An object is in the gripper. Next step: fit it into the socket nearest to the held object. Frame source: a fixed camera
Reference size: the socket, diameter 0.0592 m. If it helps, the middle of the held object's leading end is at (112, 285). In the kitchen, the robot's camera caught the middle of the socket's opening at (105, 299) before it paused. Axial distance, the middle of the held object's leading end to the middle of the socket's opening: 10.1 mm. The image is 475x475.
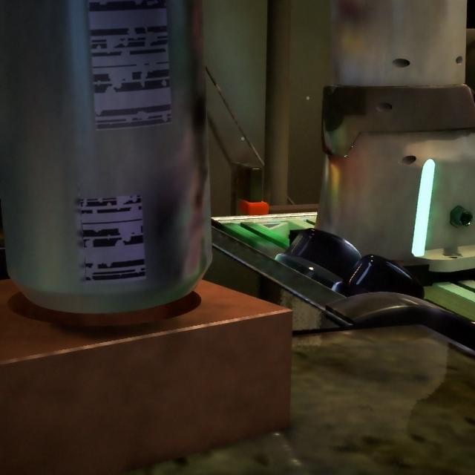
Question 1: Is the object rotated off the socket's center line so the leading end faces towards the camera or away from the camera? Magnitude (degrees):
4° away

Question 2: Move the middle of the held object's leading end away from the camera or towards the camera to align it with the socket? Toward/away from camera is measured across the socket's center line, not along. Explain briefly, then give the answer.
Leading end at (112, 285), socket at (105, 299)
Gap along the axis ≈ 10.1 mm
Pushed straight in, it lands at (112, 319)
Its miss has a component of 20.4 px towards the camera
Scale that way ≈ 0.86 px/mm
Offset = 20.4 / 0.86 = 23.7 mm
Answer: away

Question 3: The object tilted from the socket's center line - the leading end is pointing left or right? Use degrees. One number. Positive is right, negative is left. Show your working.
Leading end at (112, 285)
50 mm back along its center line: (101, 109)
If it were straight, that would be at (111, 108)
The difference has a component of 10.0 px left
At about 3.7 px/mm, that's 10.0 / 3.7 = 2.7 mm
Its back end leans asin(2.7 / 50) = 3° that way, so its leading end points right
Answer: 3

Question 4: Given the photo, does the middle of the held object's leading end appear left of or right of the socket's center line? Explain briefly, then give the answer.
Leading end at (112, 285), socket at (105, 299)
Gap along the axis ≈ 10.1 mm
Pushed straight in, it lands at (112, 319)
Its miss has a component of 7.3 px right
Scale that way ≈ 3.39 px/mm
Offset = 7.3 / 3.39 = 2.2 mm
Answer: right

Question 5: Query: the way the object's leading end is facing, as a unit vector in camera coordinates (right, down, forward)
[0.03, 0.97, 0.26]

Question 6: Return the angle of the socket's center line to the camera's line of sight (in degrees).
76

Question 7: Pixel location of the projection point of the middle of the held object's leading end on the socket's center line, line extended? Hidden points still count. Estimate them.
(105, 267)
